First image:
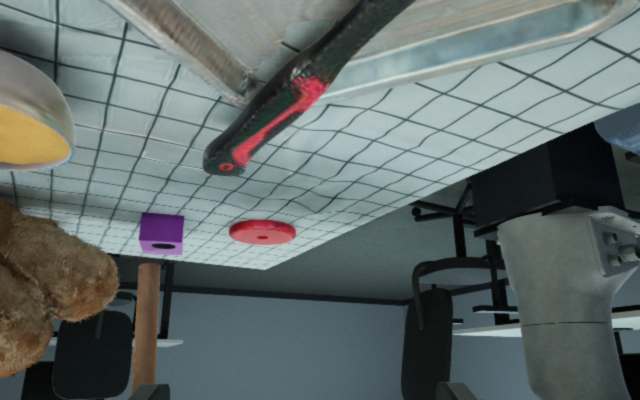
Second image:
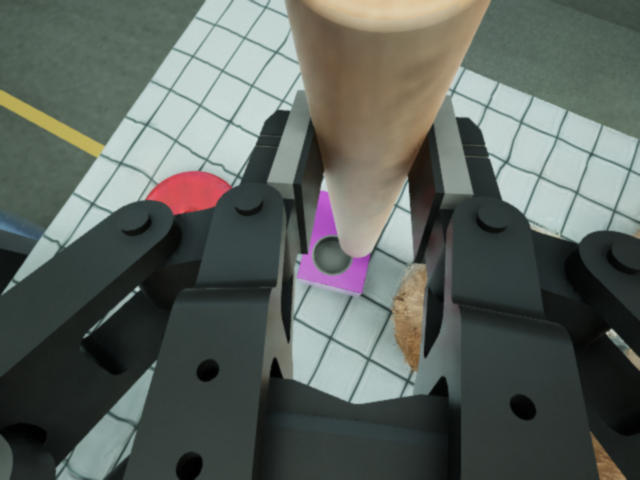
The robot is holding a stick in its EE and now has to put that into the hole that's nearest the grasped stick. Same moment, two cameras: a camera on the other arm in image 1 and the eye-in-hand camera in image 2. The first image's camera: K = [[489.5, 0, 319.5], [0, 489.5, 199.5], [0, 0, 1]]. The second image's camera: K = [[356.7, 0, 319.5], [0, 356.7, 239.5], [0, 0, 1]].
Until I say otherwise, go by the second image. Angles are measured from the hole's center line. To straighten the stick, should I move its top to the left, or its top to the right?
Top to the right
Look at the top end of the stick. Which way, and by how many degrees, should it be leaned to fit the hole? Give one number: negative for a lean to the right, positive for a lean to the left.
-5°
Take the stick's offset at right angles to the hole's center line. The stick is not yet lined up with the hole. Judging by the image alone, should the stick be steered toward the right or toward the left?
Toward the left
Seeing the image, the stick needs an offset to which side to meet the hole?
The left
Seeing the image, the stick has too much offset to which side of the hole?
The right
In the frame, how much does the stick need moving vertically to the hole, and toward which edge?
6.9 mm, toward the bottom edge
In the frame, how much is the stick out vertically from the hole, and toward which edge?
6.9 mm, toward the top edge
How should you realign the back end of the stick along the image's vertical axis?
Tilt it up
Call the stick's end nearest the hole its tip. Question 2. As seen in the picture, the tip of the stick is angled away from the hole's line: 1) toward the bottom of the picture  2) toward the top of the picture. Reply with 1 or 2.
2
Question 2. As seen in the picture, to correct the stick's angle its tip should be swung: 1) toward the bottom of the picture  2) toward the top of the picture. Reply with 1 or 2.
1
